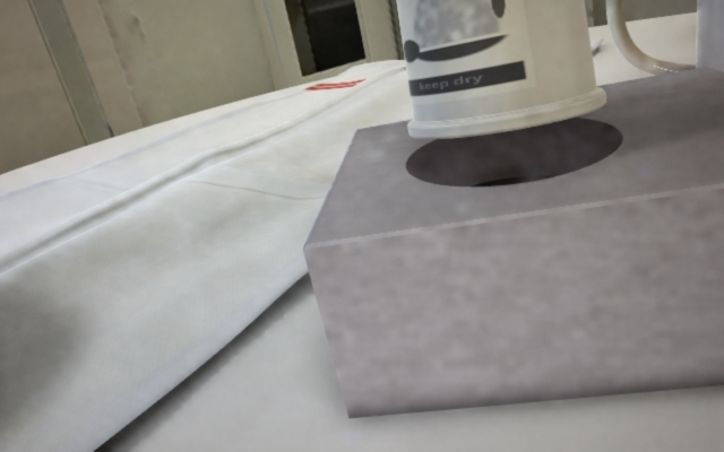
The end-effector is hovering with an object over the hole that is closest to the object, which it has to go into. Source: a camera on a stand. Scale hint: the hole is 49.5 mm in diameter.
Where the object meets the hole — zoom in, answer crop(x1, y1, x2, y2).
crop(230, 0, 640, 410)
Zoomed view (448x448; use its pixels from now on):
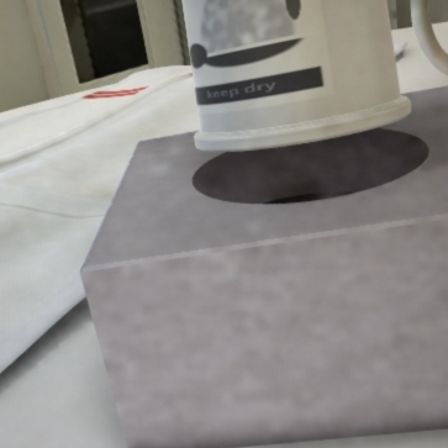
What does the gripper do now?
Swing the object's top 8° towards the camera, pivoting on its lower end. Shift the object 3.1 mm towards the camera. Then guide it straight in.
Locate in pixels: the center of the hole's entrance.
[304, 161]
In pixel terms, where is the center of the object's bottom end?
[298, 129]
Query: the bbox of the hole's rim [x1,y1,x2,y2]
[192, 127, 428, 204]
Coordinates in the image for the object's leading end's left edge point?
[196, 146]
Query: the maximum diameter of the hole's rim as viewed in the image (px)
239 px
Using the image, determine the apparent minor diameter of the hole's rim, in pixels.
69 px
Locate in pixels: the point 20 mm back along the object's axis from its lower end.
[286, 34]
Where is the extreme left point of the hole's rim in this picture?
[192, 176]
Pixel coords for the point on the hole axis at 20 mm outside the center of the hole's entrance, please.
[293, 68]
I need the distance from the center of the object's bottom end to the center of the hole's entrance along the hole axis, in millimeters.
6.3 mm
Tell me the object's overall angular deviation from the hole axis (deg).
8°
